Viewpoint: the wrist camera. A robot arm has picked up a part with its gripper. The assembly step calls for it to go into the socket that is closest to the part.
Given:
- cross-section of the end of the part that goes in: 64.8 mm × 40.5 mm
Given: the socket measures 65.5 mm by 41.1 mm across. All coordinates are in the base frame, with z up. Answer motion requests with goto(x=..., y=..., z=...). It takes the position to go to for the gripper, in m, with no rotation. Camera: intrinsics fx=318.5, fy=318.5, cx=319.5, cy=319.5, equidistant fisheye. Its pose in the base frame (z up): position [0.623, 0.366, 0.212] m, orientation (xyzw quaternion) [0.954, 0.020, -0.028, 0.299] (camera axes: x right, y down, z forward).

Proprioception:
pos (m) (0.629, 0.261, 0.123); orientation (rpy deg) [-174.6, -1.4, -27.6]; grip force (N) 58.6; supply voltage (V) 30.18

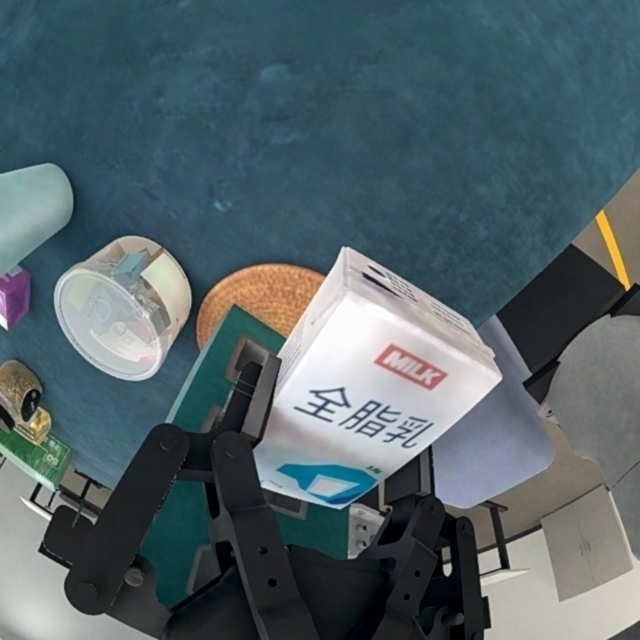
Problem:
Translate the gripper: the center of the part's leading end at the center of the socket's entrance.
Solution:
goto(x=0.610, y=0.250, z=0.120)
